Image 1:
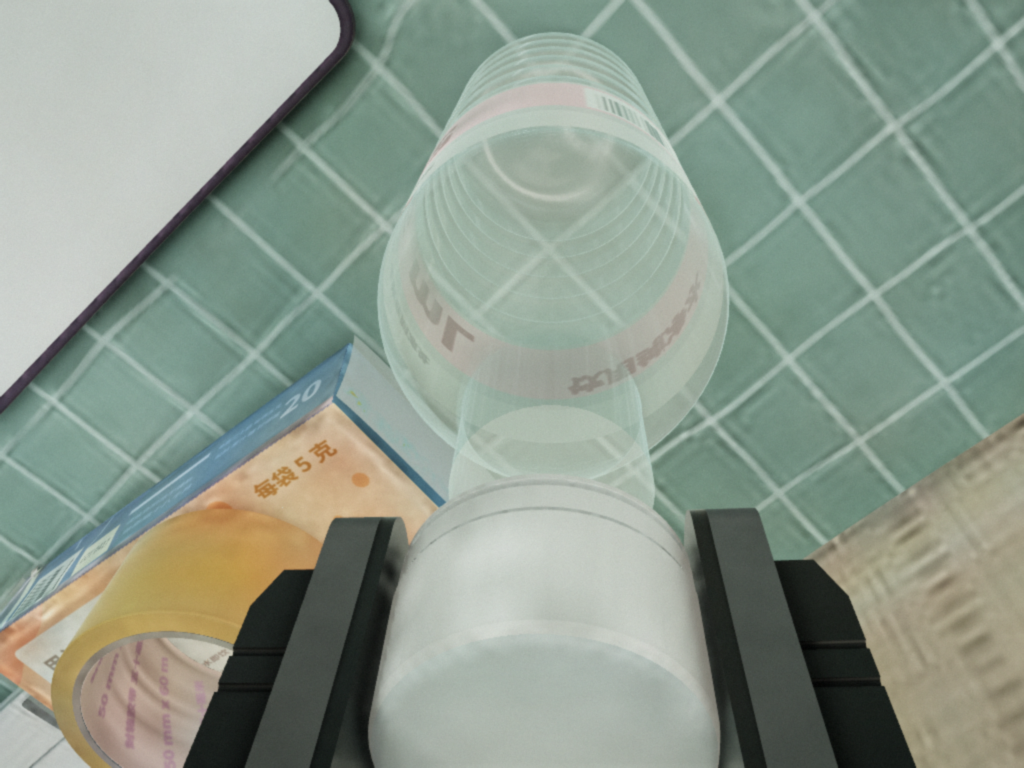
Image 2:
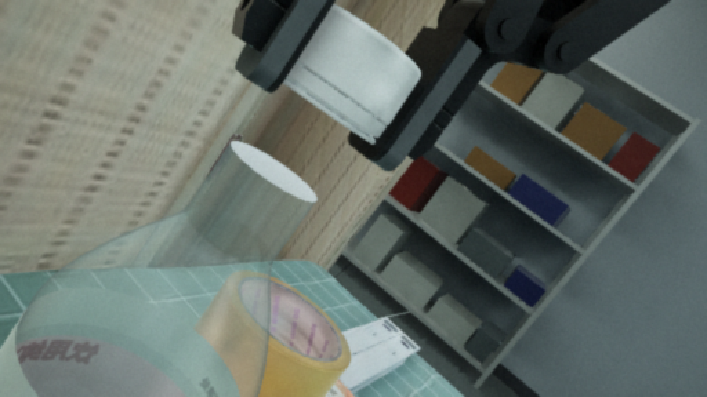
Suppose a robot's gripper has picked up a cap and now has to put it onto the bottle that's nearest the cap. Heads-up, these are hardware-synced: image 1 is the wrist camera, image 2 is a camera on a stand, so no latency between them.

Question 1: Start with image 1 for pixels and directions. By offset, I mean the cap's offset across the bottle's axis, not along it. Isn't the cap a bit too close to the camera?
Yes

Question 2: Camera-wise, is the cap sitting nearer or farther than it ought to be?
nearer

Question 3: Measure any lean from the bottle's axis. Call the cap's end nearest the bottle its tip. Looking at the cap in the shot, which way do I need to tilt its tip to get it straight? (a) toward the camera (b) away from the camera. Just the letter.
b

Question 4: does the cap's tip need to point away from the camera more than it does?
yes
